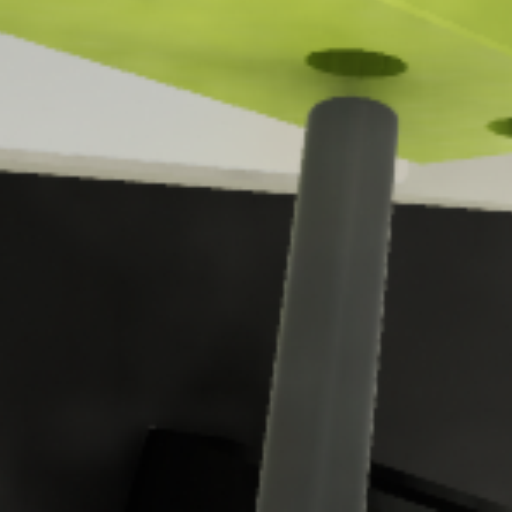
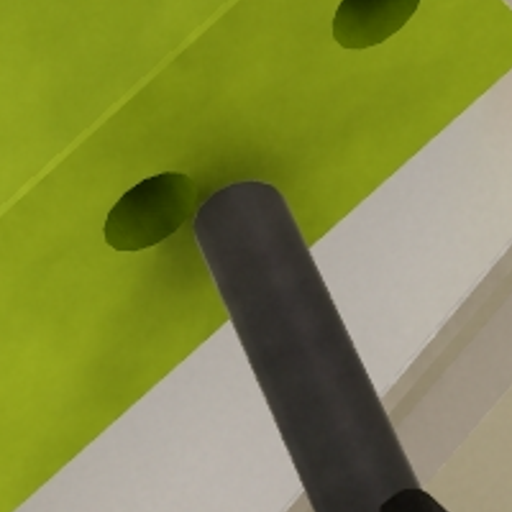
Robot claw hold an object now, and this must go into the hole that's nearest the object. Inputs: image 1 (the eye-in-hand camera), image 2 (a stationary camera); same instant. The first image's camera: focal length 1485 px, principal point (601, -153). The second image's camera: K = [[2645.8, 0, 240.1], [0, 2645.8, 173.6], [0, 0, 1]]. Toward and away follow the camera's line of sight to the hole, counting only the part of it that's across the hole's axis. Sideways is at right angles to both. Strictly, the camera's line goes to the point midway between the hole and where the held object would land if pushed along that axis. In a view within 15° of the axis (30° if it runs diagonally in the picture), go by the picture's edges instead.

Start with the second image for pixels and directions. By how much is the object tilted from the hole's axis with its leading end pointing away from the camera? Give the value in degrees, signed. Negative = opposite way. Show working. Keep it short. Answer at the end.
If it were straight, the object would be seen about 56° from end-on
It's seen about 50° from end-on
Its back end leans 56 - 50 = 6° towards the camera, so its leading end points away from the camera
Final answer: 6
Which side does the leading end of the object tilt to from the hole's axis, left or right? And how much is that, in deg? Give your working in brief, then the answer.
Leading end at (236, 211)
30 mm back along its center line: (347, 456)
If it were straight, that would be at (408, 440)
The difference has a component of 58.7 px left
At about 11.58 px/mm, that's 58.7 / 11.58 = 5.1 mm
Its back end leans asin(5.1 / 30) = 10° that way, so its leading end points right
Final answer: 10 deg right
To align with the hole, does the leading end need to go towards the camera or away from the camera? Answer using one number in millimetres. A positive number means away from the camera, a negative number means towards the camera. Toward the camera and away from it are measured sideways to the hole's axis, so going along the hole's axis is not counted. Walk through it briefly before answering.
The second image: leading end at (236, 211), hole at (150, 212)
The first image: leading end at (354, 113), hole at (356, 63)
Let g be the gap along the axis, d the offset away from the second image's camera, and s the offset to the right in the second image
s ≈ 6.5 mm
In the second image it looks 4.6 mm out along the axis: 0.82 g + 0.57 d - 0.01 s = 4.6
In the first image it looks 0.3 mm across the axis (right is positive): -0.83 d + 0.56 s = 0.3
Solving: g = 2.9 mm, d = 4.0 mm
Final answer: -4.0
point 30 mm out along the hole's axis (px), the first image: (322, 397)
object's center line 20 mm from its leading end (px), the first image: (332, 312)
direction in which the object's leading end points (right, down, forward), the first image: [0.00, -0.81, 0.59]
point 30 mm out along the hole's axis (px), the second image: (317, 443)
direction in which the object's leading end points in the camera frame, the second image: [-0.32, -0.69, 0.65]
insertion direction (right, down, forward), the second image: [-0.50, -0.66, 0.57]
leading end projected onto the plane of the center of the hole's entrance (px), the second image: (221, 190)
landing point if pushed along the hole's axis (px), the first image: (357, 84)
